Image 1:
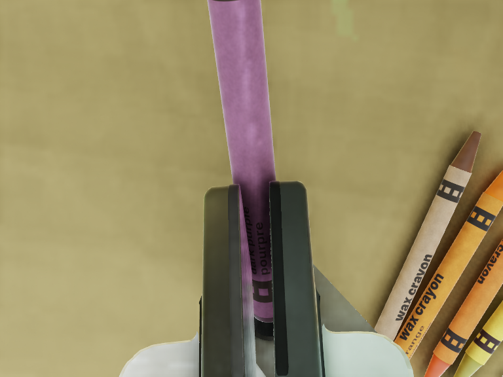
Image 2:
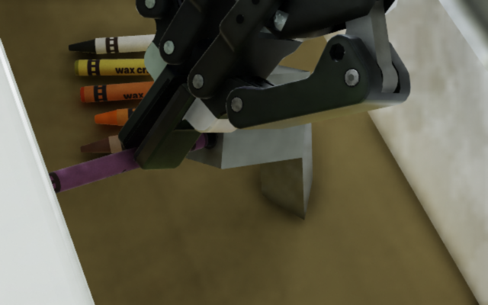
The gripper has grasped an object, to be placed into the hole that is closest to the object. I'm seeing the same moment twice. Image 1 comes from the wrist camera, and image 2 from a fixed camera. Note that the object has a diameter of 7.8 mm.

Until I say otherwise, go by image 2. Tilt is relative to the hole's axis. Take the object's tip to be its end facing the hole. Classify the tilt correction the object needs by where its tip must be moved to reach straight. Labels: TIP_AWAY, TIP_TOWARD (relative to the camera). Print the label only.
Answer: TIP_AWAY
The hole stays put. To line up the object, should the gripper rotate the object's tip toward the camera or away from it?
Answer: Rotate the tip 7° away from the camera.
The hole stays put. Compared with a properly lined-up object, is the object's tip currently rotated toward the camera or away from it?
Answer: The tip is rotated 7° toward the camera.
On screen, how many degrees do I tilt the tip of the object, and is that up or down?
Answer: 8°, down
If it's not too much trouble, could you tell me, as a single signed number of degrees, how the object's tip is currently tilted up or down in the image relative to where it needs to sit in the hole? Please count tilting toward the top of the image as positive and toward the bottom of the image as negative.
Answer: +8°
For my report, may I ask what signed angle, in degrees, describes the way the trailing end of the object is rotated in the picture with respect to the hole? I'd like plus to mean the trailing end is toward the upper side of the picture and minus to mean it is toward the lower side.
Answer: -8°
